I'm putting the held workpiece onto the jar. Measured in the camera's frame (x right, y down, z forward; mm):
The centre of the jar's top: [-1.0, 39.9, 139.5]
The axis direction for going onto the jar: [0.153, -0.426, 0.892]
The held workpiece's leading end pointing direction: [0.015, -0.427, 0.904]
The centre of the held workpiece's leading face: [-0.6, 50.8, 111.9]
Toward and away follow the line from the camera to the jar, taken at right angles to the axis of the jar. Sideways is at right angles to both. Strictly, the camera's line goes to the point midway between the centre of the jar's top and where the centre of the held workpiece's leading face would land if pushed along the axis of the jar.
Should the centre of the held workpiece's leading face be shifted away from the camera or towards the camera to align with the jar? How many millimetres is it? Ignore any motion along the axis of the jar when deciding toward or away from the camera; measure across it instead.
2.7 mm away
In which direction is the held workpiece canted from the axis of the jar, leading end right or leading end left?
left
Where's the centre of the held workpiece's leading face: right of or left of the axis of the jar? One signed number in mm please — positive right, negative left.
4.5
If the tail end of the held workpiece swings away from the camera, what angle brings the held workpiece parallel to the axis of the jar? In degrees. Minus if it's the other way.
1
